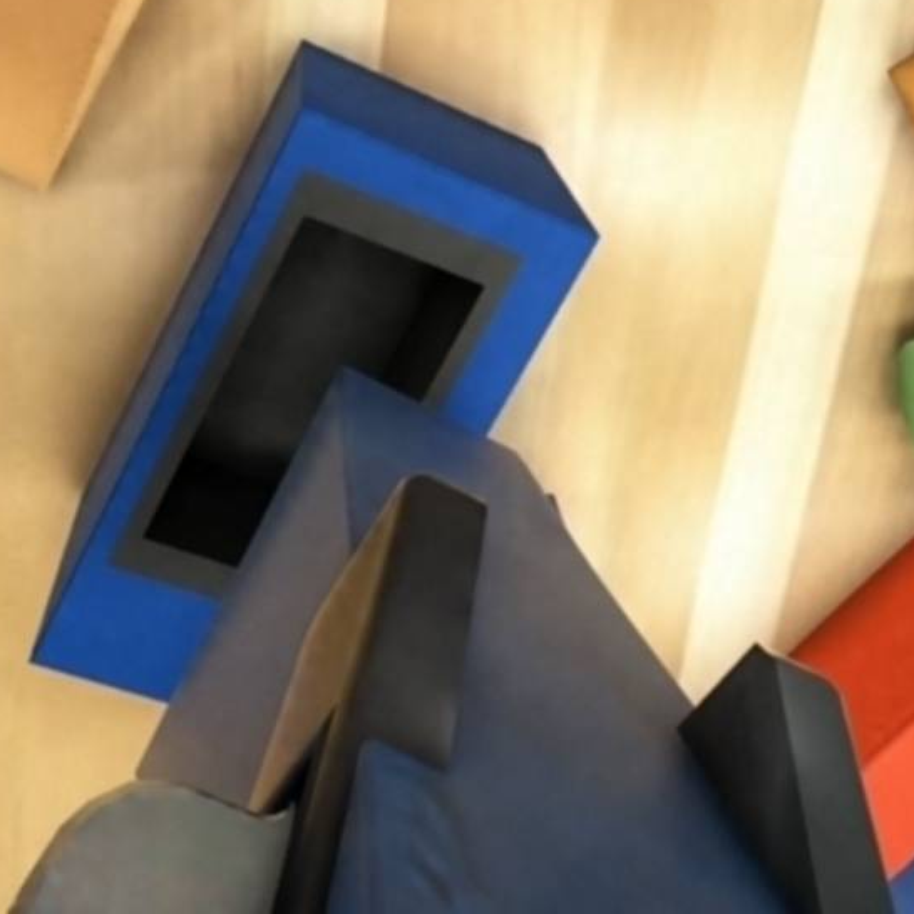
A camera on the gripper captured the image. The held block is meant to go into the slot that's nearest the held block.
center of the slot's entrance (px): (310, 414)
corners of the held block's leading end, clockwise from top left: (342, 360), (517, 451), (323, 869), (134, 770)
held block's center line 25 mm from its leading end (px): (334, 668)
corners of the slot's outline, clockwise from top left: (305, 212), (485, 286), (315, 594), (141, 537)
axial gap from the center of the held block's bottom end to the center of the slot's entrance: 27.7 mm
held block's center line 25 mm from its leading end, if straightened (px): (337, 734)
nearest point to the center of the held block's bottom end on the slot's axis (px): (311, 512)
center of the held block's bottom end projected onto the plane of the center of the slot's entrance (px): (330, 497)
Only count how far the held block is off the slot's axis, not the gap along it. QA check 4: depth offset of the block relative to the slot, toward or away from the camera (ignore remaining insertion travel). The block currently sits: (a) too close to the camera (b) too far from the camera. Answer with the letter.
b
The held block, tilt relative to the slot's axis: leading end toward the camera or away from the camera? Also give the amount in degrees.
24° away
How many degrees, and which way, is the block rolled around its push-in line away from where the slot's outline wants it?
3° clockwise.
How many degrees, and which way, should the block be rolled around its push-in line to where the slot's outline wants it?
3° counterclockwise.
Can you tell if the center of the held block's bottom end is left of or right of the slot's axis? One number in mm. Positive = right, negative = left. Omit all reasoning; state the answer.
+3.5
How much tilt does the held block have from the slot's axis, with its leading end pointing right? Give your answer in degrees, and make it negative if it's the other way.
+1
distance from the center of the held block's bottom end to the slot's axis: 19.9 mm
